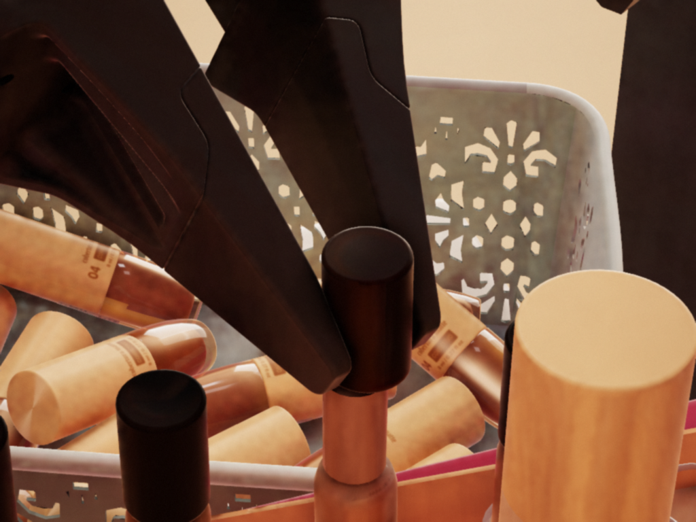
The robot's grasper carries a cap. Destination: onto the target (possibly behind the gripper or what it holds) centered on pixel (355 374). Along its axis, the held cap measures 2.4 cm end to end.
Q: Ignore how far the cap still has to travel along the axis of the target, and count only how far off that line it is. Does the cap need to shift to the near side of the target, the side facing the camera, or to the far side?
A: near

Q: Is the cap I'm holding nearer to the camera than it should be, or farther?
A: It's farther than it should be.

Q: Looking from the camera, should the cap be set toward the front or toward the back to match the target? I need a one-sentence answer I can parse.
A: It should be set toward the front.

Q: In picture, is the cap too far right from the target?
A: Yes

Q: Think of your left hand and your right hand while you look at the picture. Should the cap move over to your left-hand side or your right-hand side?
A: It should move over to the left-hand side.
